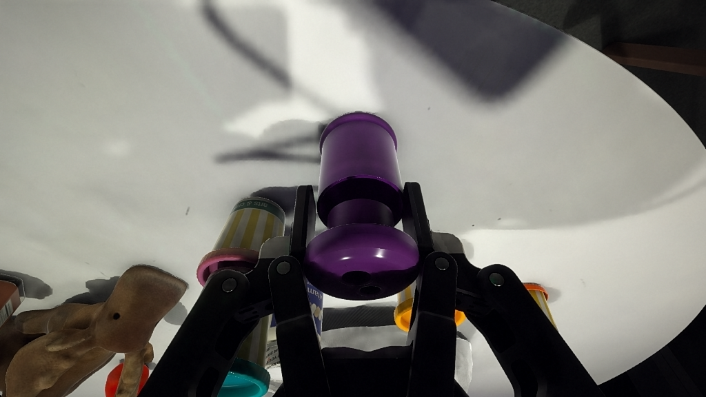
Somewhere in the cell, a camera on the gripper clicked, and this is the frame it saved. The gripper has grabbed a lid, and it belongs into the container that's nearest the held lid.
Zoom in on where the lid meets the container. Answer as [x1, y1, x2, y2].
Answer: [250, 100, 460, 310]
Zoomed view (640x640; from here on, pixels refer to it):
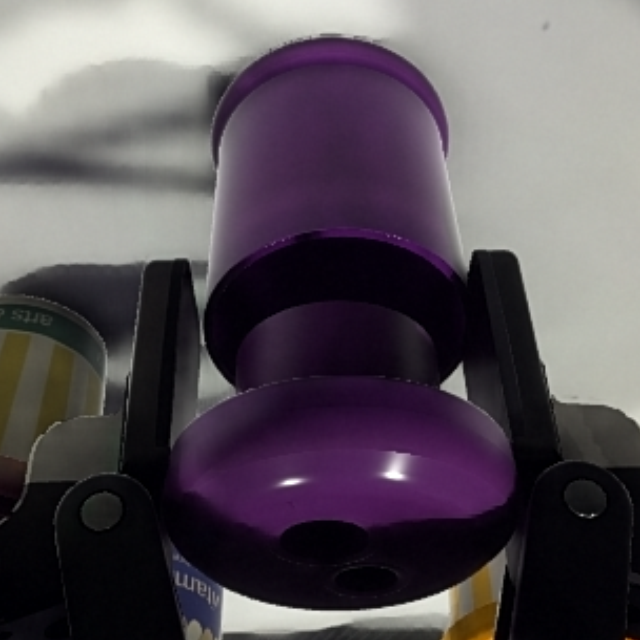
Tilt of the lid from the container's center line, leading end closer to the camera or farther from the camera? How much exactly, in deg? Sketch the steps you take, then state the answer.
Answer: Leading end at (336, 364)
30 mm back along its center line: (342, 558)
If it were straight, that would be at (344, 544)
The difference has a component of 15.5 px farther from the camera
At about 4.36 px/mm, that's 15.5 / 4.36 = 3.6 mm
Its tail end leans asin(3.6 / 30) = 7° that way, so its leading end points closer to the camera
Answer: Closer, 7 degrees
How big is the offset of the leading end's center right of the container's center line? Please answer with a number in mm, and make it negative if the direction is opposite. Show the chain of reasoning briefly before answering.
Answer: Leading end at (336, 364), container at (338, 333)
Gap along the axis ≈ 11.0 mm
Pushed straight in, it lands at (334, 311)
Its miss has a component of 3.7 px left
Scale that way ≈ 6.44 px/mm
Offset = 3.7 / 6.44 = 0.6 mm
Answer: -0.6
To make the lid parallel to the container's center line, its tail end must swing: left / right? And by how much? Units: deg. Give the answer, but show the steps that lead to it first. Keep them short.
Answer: Leading end at (336, 364)
30 mm back along its center line: (342, 558)
If it were straight, that would be at (344, 544)
The difference has a component of 2.3 px left
At about 8.08 px/mm, that's 2.3 / 8.08 = 0.3 mm
Its tail end leans asin(0.3 / 30) = 1° that way, so its leading end points right
Answer: Right, 1 degree
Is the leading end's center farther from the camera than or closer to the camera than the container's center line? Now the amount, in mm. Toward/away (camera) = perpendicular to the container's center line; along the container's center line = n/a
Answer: Closer, 4.9 mm
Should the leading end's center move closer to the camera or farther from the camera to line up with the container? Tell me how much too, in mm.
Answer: Farther, 4.9 mm
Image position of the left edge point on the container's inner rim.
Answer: (213, 339)
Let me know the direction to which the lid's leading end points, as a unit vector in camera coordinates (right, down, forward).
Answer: [-0.01, -0.77, 0.64]
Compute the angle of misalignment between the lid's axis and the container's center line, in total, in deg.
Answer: 7 degrees
